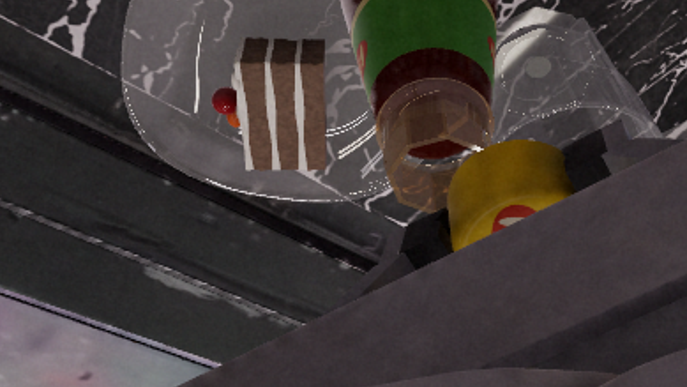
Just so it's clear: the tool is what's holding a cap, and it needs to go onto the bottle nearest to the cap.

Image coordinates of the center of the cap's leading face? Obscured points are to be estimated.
(515, 194)

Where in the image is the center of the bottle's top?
(440, 176)

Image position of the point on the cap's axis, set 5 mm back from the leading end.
(518, 208)

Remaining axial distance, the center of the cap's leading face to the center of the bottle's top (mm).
11 mm

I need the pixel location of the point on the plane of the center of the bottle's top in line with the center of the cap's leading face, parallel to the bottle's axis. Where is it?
(508, 163)

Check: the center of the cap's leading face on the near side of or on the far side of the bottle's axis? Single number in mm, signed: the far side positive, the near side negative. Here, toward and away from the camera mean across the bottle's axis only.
-1

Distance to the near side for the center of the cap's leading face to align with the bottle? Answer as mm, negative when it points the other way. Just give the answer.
-1

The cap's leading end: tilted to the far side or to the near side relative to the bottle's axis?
far side

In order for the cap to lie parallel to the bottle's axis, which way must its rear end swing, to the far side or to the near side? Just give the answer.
far side

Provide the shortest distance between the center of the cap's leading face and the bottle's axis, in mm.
16 mm
